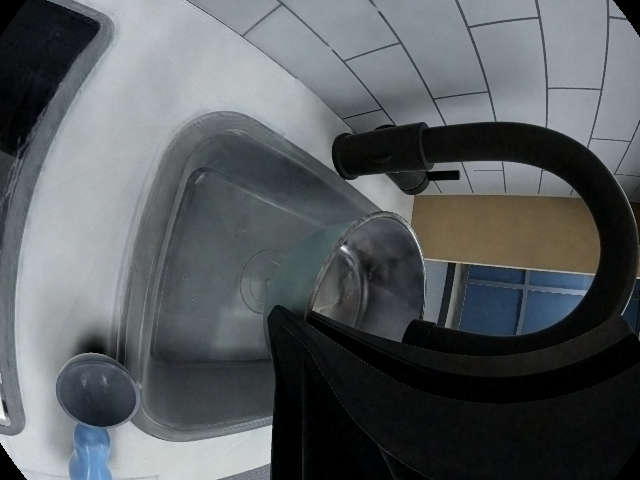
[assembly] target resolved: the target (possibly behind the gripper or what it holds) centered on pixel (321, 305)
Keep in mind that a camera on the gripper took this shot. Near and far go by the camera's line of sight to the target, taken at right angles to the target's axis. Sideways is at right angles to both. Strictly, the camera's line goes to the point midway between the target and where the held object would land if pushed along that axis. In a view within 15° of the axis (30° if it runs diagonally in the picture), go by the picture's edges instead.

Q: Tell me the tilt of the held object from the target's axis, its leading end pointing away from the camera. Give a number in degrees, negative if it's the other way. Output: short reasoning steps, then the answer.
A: If it were straight, the held object would be seen about 51° from end-on
It's seen about 48° from end-on
Its tail end leans 51 - 48 = 3° nearer to the camera, so its leading end points further from the camera
=> +3
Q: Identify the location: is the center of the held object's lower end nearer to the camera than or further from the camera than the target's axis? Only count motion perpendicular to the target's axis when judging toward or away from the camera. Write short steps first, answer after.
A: Leading end at [321, 306], target at [321, 305]
Gap along the axis ≈ 5.5 mm
Pushed straight in, it lands at [315, 304]
Its miss has a component of 6.5 px nearer to the camera
Scale that way ≈ 0.95 px/mm
Offset = 6.5 / 0.95 = 6.8 mm
=> nearer
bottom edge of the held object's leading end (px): [301, 369]
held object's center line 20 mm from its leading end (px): [344, 313]
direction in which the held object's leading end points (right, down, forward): [-0.70, -0.04, 0.71]
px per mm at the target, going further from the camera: 0.9
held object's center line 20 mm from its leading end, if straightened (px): [345, 313]
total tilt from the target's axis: 4°
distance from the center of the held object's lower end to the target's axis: 6.9 mm
